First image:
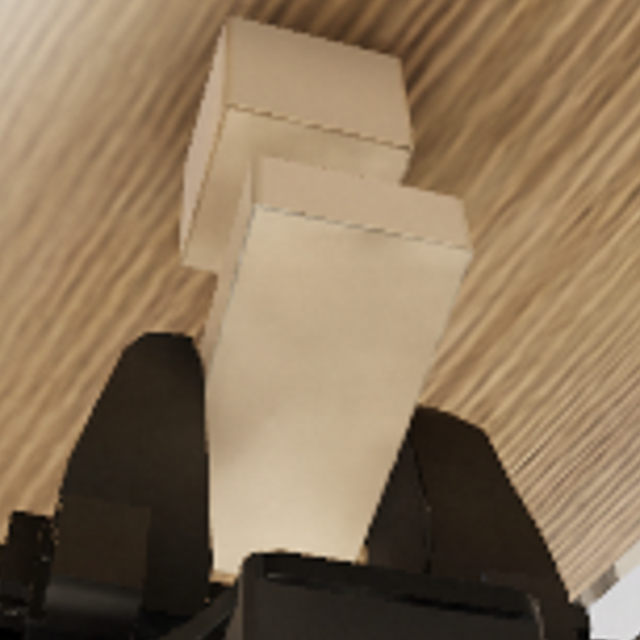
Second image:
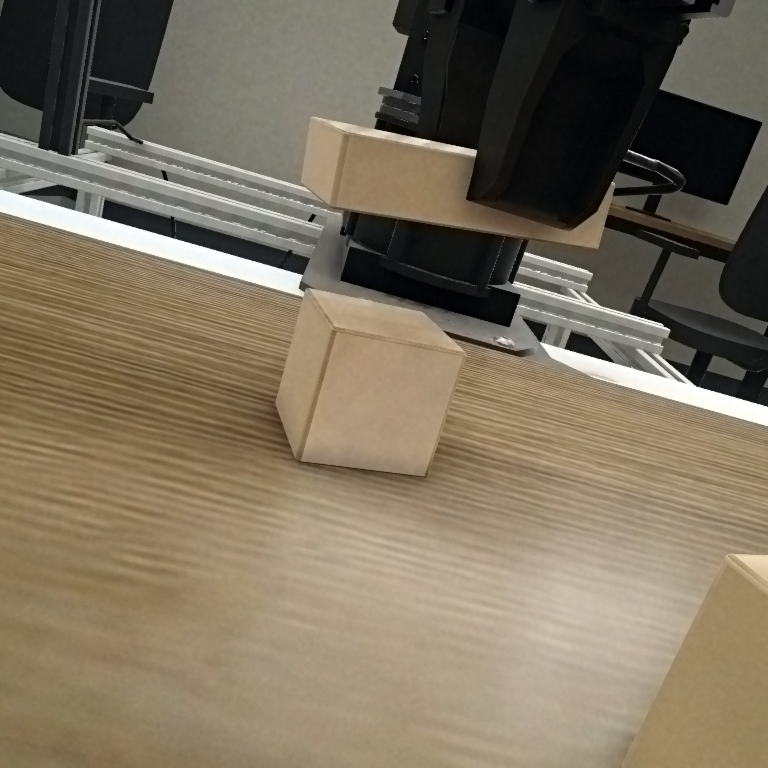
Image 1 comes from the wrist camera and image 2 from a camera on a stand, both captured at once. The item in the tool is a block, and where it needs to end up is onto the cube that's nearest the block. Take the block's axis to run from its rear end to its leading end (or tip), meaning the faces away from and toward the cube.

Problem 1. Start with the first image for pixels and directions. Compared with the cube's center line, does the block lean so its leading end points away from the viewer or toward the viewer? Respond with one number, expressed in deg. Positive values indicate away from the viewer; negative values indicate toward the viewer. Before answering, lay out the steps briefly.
Leading end at (300, 360)
10 mm back along its center line: (302, 402)
If it were straight, that would be at (301, 407)
The difference has a component of 4.5 px toward the viewer
At about 5.54 px/mm, that's 4.5 / 5.54 = 0.8 mm
Its rear end leans asin(0.8 / 10) = 5° that way, so its leading end points away from the viewer
Answer: 5
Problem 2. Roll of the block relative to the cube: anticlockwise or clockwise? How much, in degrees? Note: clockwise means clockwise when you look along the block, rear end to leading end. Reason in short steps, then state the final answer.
Across its leading end, its midline runs from (201, 340) to (397, 379)
Matched to the cube, that would run from (201, 339) to (396, 380)
So it's rolled about 1° anticlockwise
Answer: Anticlockwise, 1 degree
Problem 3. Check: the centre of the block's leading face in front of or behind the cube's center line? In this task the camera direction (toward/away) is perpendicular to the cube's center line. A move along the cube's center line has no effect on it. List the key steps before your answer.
The first image: leading end at (300, 360), cube at (294, 209)
The second image: leading end at (449, 217), cube at (383, 318)
Let g be the gap along the axis, d the offset away from the first image's camera, and s the offset to the right in the first image
s ≈ 0.5 mm
In the first image it looks 21.3 mm out along the axis: 0.55 g + 0.84 d = 21.3
In the second image it looks 24.9 mm out along the axis: 0.97 g + 0.14 d + 0.19 s = 24.9
Solving: g = 24.2 mm, d = 9.5 mm
Answer: Behind
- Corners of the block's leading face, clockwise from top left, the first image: (252, 151), (463, 197), (338, 532), (157, 500)
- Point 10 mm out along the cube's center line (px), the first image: (294, 247)
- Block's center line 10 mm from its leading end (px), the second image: (459, 170)
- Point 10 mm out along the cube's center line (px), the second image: (396, 274)
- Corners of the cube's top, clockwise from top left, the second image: (303, 285), (424, 311), (470, 354), (331, 327)
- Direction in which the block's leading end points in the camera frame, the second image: [-0.20, 0.92, 0.34]
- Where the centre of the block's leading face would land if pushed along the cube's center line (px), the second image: (416, 321)
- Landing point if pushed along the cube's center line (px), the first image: (298, 261)
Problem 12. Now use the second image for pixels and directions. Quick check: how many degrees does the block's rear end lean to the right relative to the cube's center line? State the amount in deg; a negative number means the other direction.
-5
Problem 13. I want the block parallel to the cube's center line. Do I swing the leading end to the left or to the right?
Left
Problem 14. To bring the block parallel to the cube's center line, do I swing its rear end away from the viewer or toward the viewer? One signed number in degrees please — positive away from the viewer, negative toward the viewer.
2
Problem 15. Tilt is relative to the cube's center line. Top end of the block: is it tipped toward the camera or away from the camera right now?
toward
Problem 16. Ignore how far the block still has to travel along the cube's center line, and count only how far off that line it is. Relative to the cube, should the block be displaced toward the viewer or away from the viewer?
Toward the viewer
